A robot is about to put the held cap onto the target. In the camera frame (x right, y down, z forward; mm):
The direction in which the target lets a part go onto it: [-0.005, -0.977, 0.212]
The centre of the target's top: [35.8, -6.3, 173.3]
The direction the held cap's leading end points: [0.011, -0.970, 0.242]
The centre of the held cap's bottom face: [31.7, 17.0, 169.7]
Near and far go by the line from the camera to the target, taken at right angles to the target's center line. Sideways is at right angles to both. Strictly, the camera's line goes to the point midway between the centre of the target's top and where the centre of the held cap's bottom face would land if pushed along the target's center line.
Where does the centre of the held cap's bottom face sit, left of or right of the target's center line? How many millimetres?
left, 4.5 mm
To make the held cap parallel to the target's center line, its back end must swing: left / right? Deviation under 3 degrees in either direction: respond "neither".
neither
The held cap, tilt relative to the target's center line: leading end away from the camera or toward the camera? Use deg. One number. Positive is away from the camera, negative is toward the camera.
2
